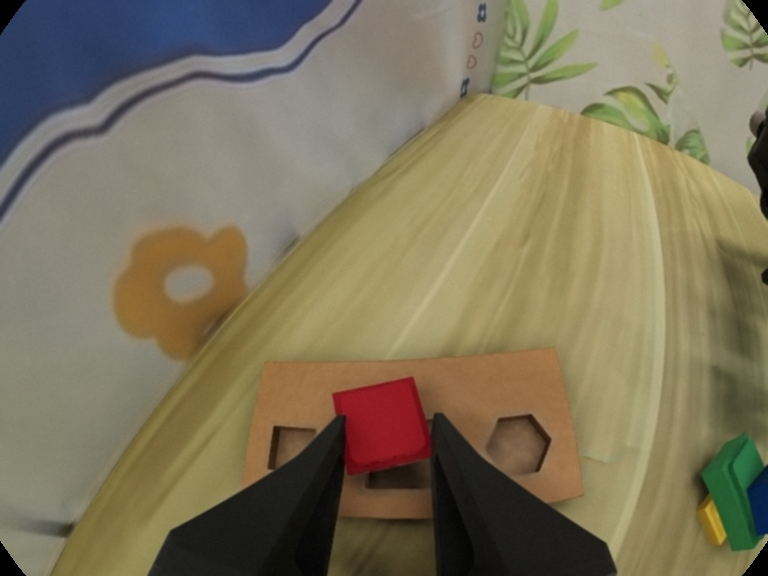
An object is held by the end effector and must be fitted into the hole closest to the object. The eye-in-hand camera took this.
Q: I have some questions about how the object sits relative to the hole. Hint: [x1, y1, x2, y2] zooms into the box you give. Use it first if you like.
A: [290, 340, 460, 510]
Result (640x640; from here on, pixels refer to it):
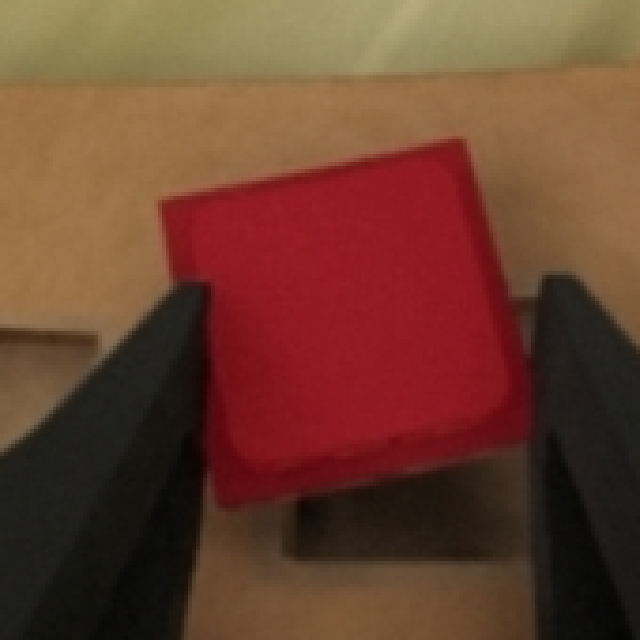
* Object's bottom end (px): (347, 335)
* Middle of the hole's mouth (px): (422, 429)
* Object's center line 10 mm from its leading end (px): (346, 316)
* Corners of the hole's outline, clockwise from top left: (292, 303), (556, 296), (564, 556), (281, 558)
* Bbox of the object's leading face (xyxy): [170, 165, 536, 512]
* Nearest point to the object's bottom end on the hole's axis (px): (402, 388)
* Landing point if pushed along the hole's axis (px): (376, 384)
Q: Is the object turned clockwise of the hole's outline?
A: No.
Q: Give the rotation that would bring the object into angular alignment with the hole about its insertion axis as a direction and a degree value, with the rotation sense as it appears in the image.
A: clockwise 14 deg
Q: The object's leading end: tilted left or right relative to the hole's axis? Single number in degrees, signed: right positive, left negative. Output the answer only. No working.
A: -7
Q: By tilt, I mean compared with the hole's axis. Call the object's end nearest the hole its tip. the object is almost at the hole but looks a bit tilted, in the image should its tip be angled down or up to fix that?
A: its tip should be angled down.
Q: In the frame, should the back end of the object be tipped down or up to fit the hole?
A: up
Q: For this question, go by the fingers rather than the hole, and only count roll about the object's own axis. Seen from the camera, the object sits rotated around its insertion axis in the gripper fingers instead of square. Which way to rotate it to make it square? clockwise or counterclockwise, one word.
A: clockwise
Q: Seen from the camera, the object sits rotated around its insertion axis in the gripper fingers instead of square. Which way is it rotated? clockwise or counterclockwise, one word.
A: counterclockwise
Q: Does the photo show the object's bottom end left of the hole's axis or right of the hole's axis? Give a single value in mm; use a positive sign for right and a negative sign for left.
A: -6
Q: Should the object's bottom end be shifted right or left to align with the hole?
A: Right
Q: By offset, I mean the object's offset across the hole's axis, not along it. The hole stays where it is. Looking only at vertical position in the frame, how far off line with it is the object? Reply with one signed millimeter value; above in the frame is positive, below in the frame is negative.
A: +6 mm
